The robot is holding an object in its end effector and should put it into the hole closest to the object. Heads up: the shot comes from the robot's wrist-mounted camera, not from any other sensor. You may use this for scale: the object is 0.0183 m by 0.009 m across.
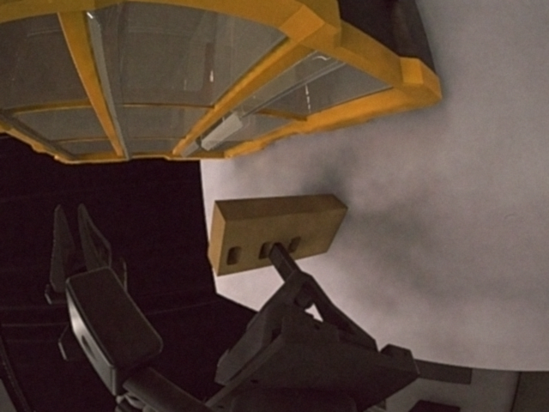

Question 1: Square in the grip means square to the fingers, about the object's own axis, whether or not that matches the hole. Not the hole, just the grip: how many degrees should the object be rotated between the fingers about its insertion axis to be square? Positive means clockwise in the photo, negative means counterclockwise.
11°
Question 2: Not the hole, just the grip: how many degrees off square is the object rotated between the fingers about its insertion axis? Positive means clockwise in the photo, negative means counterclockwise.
-11°
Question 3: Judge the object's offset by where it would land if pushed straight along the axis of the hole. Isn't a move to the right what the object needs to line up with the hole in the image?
No
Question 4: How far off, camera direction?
4.5 mm too far from the camera.
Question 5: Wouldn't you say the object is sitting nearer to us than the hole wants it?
No
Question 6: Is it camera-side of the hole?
No.
